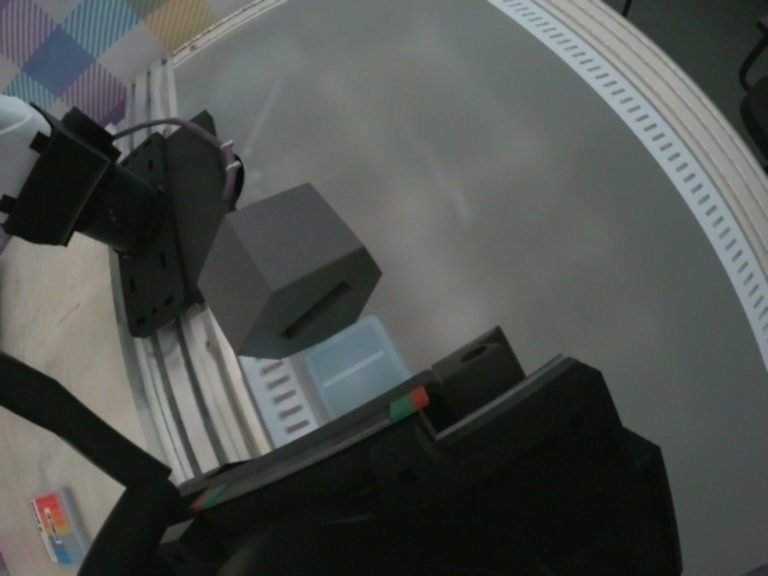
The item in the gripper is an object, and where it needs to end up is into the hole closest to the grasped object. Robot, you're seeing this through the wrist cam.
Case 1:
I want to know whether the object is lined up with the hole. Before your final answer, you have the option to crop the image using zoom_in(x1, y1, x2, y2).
zoom_in(250, 220, 460, 430)
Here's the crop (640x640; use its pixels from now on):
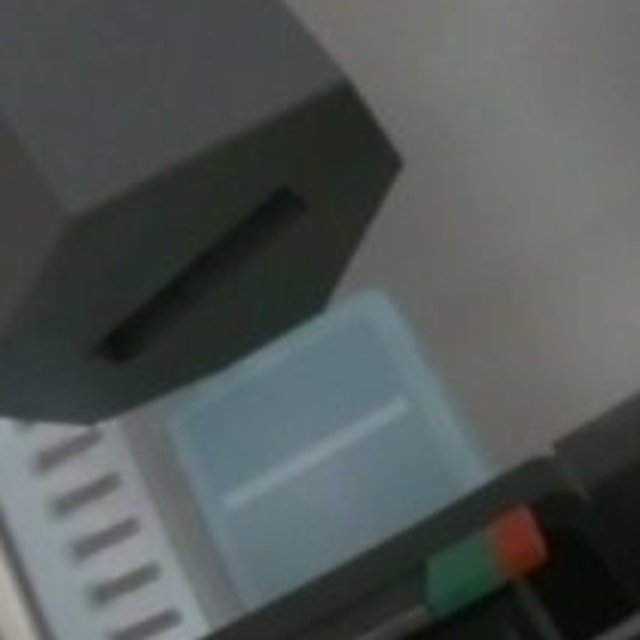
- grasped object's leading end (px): (278, 358)
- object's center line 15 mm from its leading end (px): (321, 446)
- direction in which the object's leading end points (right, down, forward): [-0.45, -0.76, 0.48]

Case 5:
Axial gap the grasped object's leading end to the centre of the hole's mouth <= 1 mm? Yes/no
no
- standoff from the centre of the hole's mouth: 17 mm
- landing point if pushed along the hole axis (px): (212, 270)
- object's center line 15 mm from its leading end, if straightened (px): (340, 440)

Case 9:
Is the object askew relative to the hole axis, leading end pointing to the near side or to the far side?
far side

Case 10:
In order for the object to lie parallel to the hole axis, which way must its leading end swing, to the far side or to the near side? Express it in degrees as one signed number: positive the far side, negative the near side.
-10

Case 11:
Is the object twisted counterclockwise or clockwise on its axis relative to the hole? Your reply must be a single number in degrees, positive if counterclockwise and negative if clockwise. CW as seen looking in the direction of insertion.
-3

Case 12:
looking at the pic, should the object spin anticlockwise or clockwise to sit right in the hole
anticlockwise

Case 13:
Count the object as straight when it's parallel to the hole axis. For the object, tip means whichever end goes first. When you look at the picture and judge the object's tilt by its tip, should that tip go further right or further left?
The tip should go further left.

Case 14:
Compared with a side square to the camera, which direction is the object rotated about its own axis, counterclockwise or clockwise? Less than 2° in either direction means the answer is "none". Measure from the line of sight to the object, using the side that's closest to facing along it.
counterclockwise
